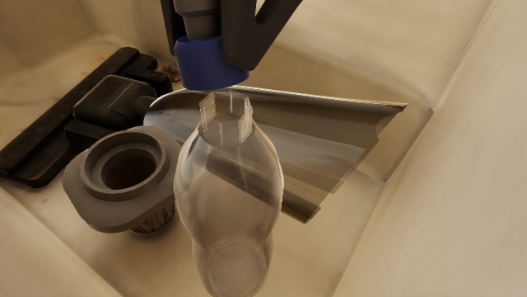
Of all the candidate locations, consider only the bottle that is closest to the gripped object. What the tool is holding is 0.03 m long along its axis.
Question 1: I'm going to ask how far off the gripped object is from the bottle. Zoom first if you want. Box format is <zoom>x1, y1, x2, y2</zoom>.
<zoom>110, 0, 320, 210</zoom>
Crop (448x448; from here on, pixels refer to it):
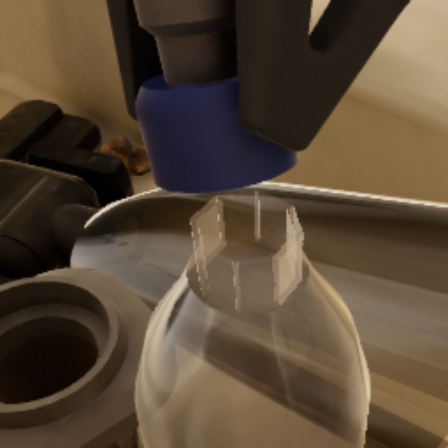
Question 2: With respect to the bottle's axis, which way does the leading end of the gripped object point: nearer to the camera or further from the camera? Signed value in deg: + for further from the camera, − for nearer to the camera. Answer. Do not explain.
-20
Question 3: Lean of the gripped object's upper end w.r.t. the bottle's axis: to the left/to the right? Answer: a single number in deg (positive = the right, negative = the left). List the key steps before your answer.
Leading end at [226, 166]
20 mm back along its center line: [203, 49]
If it were straight, that would be at [218, 62]
The difference has a component of 14.9 px to the left
At about 6.26 px/mm, that's 14.9 / 6.26 = 2.4 mm
Its upper end leans asin(2.4 / 20) = 7° that way, so its leading end points to the right
Answer: -7
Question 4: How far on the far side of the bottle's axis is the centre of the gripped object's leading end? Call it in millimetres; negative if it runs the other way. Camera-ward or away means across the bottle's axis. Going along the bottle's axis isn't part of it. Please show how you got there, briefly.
Leading end at [226, 166], bottle at [246, 225]
Gap along the axis ≈ 7.9 mm
Pushed straight on, it lands at [229, 200]
Its miss has a component of 25.9 px further from the camera
Scale that way ≈ 3.49 px/mm
Offset = 25.9 / 3.49 = 7.4 mm
Answer: 7.4
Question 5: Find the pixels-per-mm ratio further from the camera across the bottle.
3.6
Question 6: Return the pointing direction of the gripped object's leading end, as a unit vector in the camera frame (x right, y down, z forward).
[0.11, 0.85, 0.51]
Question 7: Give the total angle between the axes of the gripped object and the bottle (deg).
21°
